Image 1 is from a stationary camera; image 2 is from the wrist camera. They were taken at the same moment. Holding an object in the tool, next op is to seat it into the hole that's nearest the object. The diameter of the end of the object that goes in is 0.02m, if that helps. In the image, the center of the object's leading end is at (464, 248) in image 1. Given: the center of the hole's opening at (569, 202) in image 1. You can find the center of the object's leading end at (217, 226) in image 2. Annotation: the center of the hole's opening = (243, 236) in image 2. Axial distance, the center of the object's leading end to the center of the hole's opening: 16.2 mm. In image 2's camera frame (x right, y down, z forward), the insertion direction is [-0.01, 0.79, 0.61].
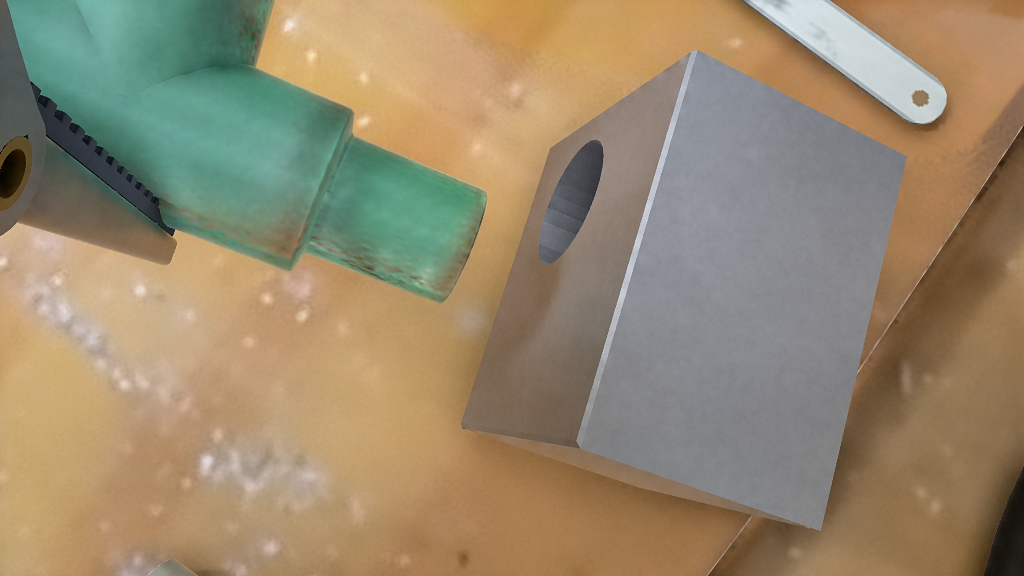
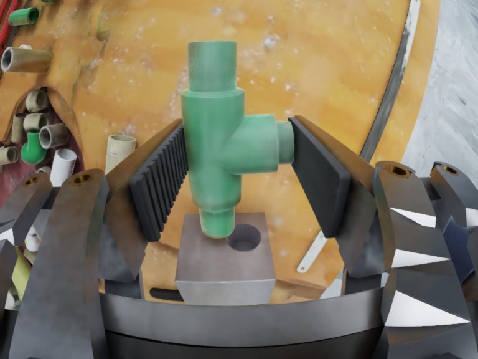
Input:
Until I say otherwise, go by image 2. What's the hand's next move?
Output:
Tilt the object's tail end 4 deg towards the camera, pivoting on its leading end. Move the object 15.9 mm right and 4.3 mm away from the camera. Then push it straight in.
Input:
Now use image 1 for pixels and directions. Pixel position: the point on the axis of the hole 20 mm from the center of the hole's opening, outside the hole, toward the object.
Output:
(466, 157)
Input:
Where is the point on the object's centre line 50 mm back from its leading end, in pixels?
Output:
(158, 128)
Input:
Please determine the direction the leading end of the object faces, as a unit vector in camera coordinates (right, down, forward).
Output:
[0.91, 0.35, 0.21]
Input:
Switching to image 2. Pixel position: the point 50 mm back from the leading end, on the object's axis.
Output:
(213, 151)
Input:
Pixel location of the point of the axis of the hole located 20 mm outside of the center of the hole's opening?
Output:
(244, 216)
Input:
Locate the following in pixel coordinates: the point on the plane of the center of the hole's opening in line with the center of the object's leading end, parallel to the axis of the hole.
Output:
(219, 242)
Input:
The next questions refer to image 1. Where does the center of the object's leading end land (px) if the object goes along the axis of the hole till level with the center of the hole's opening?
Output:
(552, 283)
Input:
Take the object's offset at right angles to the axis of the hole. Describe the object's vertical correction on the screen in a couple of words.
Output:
Move it up
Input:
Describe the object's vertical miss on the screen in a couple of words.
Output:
Too far down
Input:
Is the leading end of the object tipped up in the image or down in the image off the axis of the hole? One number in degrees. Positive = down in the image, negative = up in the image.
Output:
-1
